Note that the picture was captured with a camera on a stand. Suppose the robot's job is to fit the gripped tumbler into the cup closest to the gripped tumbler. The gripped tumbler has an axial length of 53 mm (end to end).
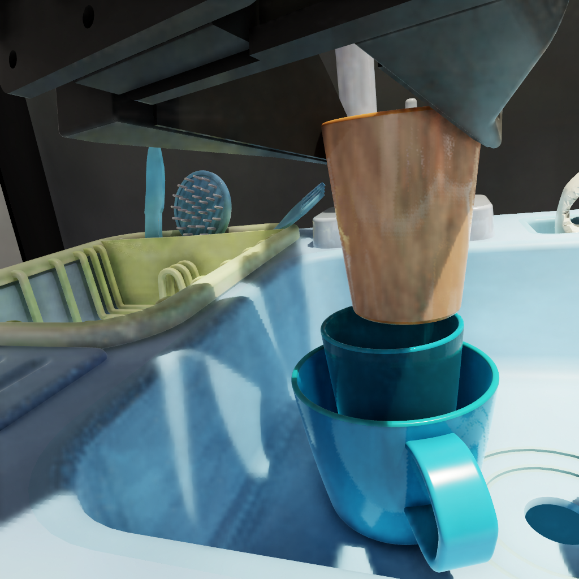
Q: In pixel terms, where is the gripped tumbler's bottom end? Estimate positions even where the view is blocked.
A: (405, 308)
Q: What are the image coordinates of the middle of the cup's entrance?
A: (389, 321)
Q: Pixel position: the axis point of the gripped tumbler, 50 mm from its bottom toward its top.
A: (399, 126)
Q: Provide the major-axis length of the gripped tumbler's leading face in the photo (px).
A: 109 px
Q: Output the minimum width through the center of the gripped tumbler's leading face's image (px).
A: 33 px
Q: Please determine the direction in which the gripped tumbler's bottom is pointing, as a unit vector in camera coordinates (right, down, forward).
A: [0.10, 0.96, 0.26]
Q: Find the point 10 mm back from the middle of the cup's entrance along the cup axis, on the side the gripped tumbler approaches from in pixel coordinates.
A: (387, 289)
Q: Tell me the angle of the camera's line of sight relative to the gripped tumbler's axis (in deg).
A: 72°
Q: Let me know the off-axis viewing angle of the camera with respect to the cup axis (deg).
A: 69°
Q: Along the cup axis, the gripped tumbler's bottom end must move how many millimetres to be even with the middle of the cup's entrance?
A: 3.9 mm
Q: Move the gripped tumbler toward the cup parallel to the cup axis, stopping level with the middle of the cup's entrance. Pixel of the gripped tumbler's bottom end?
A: (406, 320)
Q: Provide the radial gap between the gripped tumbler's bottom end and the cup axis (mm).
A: 4.7 mm
